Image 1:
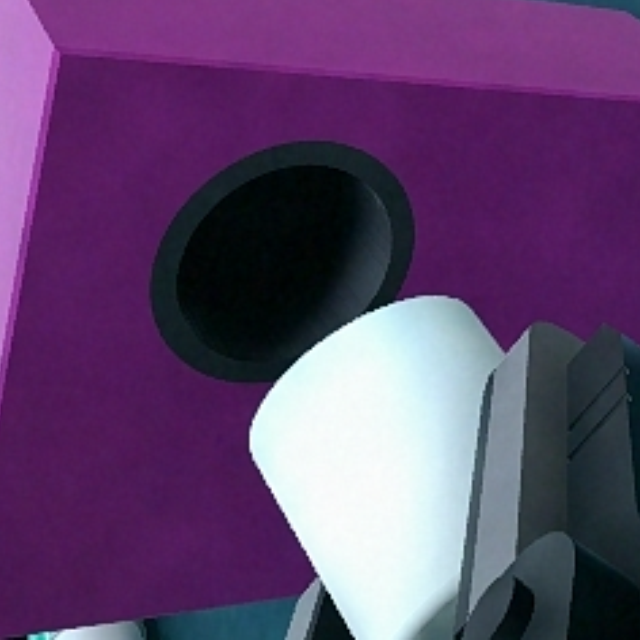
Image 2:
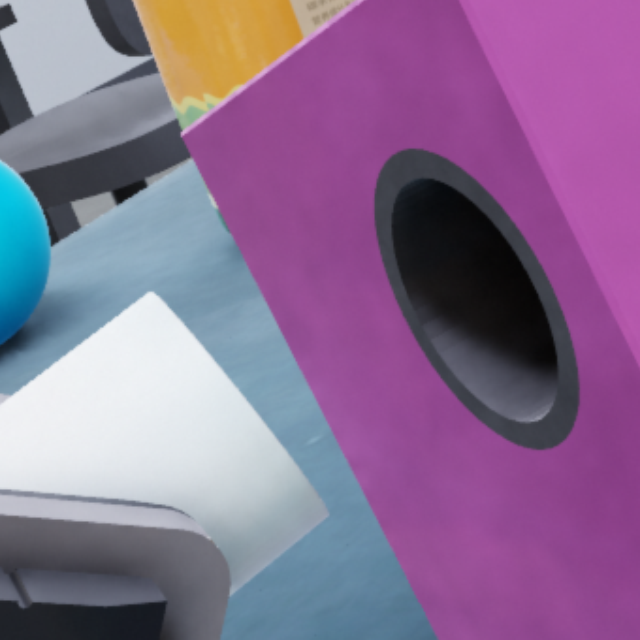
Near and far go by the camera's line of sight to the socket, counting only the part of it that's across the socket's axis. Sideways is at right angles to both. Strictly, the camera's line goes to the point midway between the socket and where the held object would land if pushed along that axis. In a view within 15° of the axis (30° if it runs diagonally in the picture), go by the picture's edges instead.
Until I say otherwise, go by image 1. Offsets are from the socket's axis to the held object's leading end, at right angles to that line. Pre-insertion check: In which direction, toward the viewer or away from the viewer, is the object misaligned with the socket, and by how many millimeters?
Toward the viewer, 2.8 mm

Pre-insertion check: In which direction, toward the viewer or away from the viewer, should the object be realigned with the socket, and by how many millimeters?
Away from the viewer, 2.8 mm

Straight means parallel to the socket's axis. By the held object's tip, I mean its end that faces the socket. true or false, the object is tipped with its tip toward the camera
true

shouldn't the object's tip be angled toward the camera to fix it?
no

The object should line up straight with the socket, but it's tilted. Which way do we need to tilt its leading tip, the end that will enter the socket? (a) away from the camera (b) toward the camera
a
